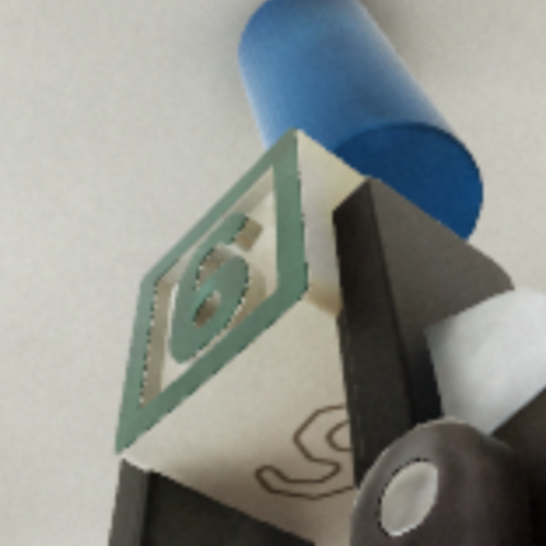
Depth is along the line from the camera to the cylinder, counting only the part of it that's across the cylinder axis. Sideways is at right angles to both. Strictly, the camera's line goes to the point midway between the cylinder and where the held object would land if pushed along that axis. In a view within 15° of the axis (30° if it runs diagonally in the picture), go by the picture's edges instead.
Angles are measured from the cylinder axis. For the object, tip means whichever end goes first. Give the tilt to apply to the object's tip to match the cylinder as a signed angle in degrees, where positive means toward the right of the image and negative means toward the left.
-8°
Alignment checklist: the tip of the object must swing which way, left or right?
left
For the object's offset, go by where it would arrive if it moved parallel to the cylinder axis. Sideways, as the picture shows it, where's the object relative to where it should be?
Too far left
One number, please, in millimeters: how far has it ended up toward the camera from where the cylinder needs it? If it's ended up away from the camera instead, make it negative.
+8.5 mm
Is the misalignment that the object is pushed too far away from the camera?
No
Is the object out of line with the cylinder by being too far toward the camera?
Yes
